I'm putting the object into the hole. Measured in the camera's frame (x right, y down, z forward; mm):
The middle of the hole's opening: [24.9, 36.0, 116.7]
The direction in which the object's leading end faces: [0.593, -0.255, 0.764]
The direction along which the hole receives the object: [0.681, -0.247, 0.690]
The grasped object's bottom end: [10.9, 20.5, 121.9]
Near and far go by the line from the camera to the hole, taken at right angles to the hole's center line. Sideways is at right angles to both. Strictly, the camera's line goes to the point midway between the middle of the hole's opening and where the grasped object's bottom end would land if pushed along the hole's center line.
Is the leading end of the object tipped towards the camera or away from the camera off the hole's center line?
away

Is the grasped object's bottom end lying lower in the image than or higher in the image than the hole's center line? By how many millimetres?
21 mm higher

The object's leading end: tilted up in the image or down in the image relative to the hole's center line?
up

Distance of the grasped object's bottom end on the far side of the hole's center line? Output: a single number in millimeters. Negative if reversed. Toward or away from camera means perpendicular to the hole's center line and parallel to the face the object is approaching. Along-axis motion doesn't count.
1
